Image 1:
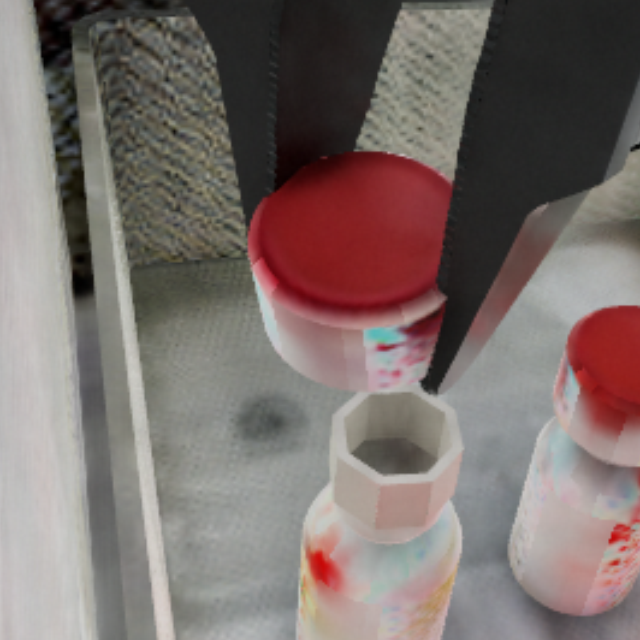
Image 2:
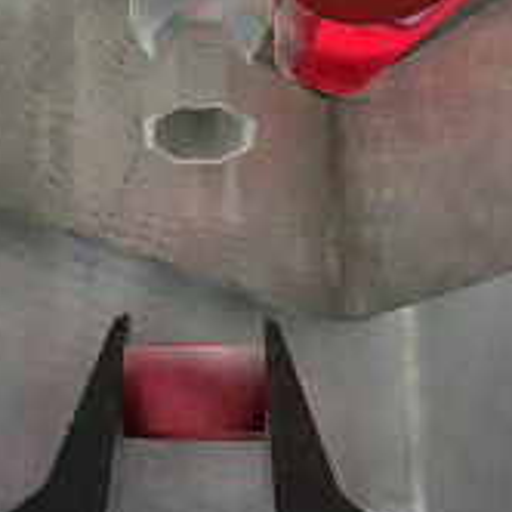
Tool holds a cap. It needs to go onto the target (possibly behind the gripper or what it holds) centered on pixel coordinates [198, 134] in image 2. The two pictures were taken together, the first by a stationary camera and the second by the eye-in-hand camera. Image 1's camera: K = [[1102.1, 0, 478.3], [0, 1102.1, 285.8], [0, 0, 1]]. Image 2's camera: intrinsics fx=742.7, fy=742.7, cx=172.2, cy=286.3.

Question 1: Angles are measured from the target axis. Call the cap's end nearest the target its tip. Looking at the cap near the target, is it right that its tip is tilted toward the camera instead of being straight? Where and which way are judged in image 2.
Yes
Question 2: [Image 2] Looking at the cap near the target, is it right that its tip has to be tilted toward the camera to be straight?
No
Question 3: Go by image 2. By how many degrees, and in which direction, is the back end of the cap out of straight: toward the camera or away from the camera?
12°, away from the camera
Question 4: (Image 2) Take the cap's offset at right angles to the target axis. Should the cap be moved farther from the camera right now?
No
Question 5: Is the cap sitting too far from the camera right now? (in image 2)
Yes
